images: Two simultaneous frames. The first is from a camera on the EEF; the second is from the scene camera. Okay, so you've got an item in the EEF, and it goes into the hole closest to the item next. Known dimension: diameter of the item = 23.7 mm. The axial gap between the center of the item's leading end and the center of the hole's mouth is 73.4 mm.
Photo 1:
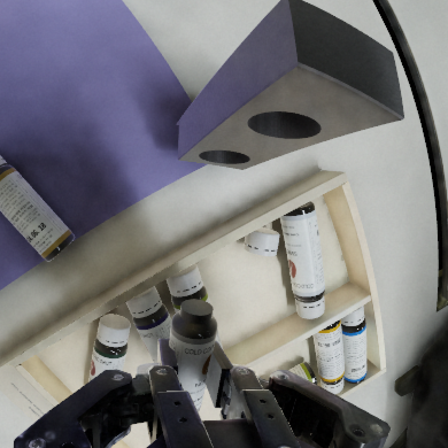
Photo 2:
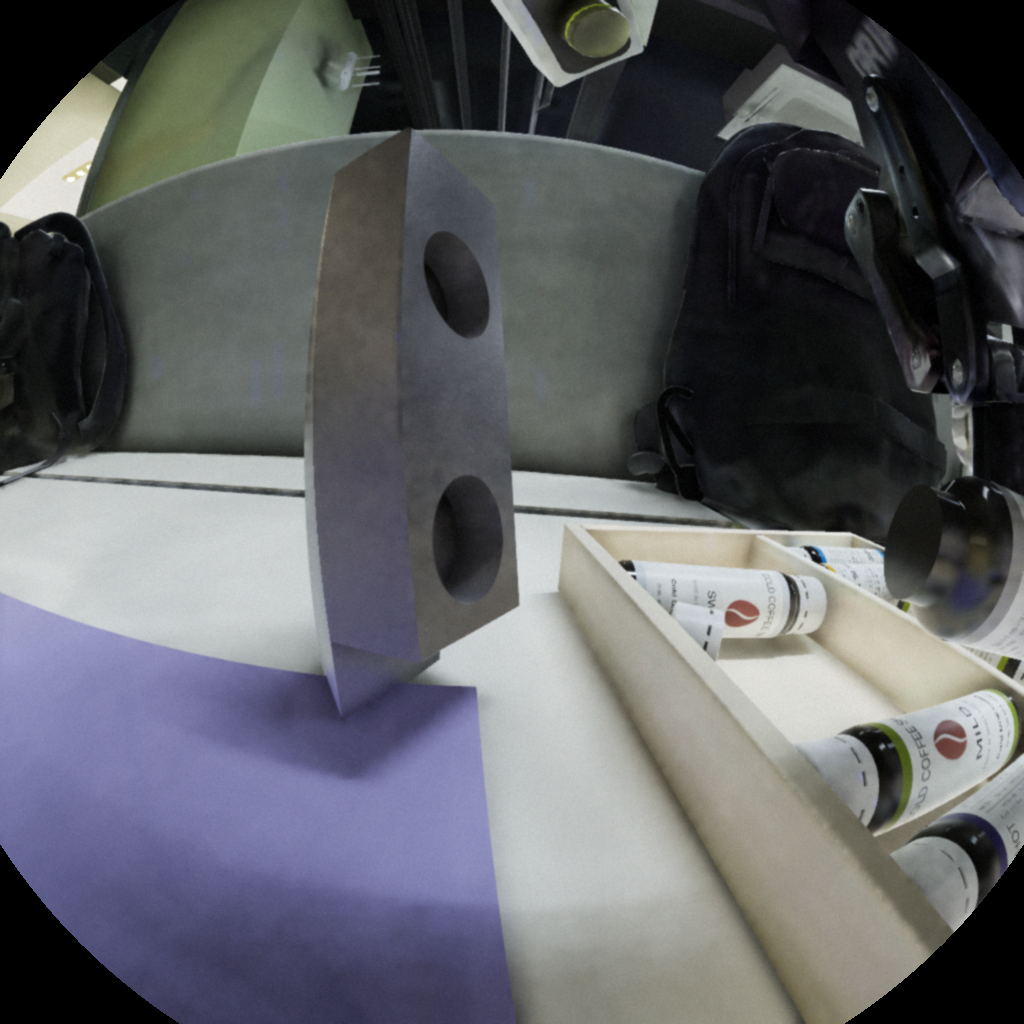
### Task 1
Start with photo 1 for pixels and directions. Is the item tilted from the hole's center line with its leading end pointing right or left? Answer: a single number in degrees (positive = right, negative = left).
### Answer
+2.7
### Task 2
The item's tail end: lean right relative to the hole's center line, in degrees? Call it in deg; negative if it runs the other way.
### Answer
-2.7
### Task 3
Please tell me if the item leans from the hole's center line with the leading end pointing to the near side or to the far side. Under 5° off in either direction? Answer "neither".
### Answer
Near side
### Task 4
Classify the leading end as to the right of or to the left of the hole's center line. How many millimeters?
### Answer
Left, 8.4 mm
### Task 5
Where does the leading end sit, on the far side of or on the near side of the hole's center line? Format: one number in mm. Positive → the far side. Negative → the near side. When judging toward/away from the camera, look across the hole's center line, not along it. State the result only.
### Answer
-2.0
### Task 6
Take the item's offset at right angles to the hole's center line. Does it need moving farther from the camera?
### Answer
Yes.
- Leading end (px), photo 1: (197, 306)
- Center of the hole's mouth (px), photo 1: (224, 157)
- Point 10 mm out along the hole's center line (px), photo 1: (223, 177)
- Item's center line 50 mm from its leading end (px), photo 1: (185, 382)
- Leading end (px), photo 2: (910, 541)
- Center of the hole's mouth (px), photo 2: (472, 539)
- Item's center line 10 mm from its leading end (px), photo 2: (958, 557)
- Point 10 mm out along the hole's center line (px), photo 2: (519, 538)
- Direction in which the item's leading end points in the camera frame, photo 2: [-0.89, -0.24, 0.38]
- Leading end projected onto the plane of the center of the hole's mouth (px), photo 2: (446, 550)
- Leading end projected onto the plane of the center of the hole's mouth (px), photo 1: (206, 155)
